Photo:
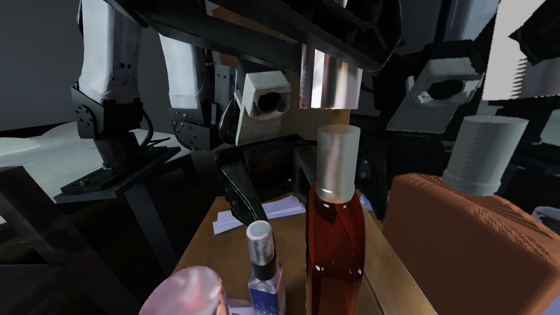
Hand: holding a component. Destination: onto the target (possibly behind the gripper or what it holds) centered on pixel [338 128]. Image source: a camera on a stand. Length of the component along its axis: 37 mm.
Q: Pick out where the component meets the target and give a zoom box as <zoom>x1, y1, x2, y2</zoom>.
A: <zoom>260, 10, 410, 160</zoom>
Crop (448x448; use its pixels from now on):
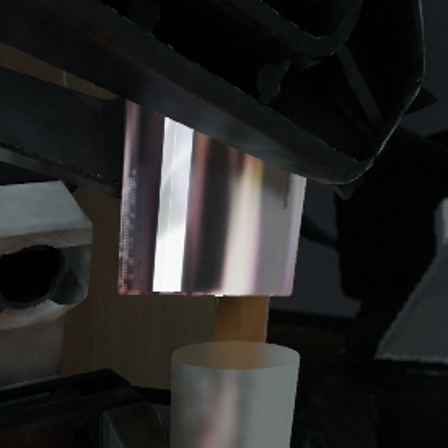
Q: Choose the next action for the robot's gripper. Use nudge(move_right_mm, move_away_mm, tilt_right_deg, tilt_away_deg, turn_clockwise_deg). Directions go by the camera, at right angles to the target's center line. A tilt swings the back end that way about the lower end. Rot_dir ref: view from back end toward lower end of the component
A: nudge(4.8, 4.0, -2, -8, 0)
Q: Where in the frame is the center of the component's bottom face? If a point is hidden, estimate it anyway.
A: [201, 295]
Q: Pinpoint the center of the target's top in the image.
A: [233, 353]
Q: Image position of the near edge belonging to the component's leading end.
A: [198, 294]
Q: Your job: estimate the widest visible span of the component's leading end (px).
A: 173
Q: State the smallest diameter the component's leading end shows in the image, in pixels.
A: 2
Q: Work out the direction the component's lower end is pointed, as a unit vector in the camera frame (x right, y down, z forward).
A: [-0.01, 0.96, 0.27]
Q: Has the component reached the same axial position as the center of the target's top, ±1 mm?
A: No
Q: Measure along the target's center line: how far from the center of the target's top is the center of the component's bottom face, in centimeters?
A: 0.9 cm
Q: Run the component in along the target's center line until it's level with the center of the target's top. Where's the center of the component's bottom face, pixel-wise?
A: [198, 360]
